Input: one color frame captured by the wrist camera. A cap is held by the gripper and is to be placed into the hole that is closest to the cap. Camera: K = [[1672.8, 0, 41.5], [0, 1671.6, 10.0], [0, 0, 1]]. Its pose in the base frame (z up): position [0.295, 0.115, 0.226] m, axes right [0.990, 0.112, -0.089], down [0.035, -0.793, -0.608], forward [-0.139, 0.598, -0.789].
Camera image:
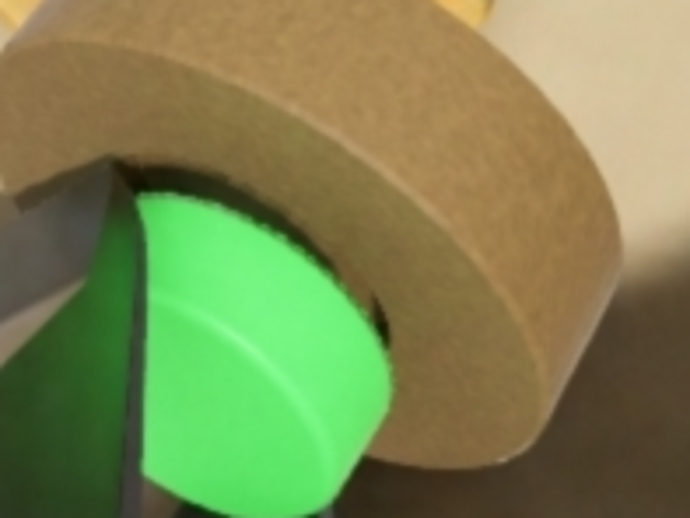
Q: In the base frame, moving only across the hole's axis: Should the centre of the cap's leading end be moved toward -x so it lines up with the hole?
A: Yes

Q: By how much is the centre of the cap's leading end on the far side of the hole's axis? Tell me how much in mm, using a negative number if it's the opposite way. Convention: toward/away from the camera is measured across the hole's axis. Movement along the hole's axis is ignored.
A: -7.1

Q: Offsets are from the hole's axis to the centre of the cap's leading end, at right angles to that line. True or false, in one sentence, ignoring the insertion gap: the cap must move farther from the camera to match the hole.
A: True, it must move farther from the camera.

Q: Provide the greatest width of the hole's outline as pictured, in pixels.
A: 338

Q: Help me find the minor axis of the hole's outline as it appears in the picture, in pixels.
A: 140

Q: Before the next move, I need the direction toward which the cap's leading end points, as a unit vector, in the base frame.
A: [0.44, 0.89, -0.14]

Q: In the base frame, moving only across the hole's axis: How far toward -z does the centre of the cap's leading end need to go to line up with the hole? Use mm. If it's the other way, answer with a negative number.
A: +6.3

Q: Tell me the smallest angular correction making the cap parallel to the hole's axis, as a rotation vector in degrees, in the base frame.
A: [7, -4, -1]

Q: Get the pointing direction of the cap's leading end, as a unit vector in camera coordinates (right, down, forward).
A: [0.55, -0.61, 0.58]

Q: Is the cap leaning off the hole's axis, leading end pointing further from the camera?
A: Yes

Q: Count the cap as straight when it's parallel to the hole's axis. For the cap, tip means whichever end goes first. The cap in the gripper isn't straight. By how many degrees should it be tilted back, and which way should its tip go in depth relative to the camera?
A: 8°, tip toward the camera

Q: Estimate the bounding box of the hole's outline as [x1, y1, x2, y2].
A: [100, 153, 390, 375]

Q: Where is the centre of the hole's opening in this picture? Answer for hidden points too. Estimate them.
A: [239, 267]

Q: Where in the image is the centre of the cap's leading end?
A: [236, 319]

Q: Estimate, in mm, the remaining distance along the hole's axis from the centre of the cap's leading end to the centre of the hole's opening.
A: 8.2 mm

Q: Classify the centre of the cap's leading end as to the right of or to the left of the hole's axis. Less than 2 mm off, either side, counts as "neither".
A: Right

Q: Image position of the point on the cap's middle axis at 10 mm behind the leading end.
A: [185, 395]

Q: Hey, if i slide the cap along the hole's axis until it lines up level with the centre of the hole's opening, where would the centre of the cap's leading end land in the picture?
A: [277, 256]
